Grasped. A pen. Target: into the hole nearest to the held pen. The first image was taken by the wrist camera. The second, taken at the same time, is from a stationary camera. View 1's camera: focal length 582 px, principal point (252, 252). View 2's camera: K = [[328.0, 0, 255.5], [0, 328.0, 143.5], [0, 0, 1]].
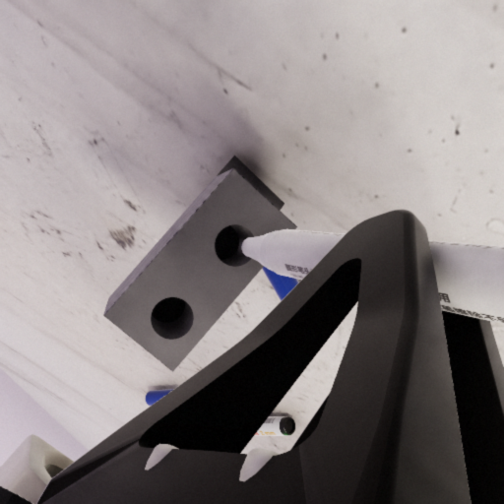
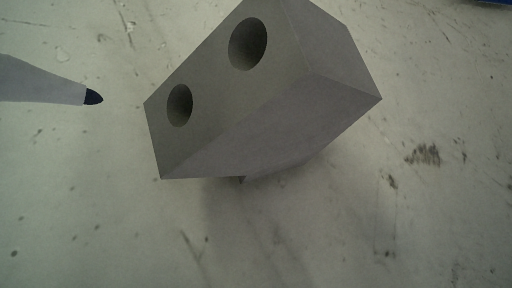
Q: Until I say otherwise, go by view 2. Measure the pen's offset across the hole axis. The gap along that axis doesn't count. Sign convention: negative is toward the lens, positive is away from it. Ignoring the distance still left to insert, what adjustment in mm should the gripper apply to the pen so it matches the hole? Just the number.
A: 2.0
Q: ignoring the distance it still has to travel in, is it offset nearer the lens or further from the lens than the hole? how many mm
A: nearer the lens, 2.0 mm
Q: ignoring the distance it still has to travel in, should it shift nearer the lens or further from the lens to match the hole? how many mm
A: further from the lens, 2.0 mm
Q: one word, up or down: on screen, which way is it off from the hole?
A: down
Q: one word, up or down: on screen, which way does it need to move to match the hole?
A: up
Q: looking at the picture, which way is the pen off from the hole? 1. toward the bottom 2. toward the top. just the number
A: 1
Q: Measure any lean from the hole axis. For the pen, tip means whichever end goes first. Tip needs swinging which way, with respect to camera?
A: Away from the camera.
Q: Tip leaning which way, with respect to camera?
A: Toward the camera.
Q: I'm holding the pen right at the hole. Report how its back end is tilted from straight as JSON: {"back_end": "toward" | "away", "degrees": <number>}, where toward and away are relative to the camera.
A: {"back_end": "away", "degrees": 15.2}
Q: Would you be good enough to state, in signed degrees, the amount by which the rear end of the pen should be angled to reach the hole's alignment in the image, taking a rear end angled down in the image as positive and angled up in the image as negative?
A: +5.0°
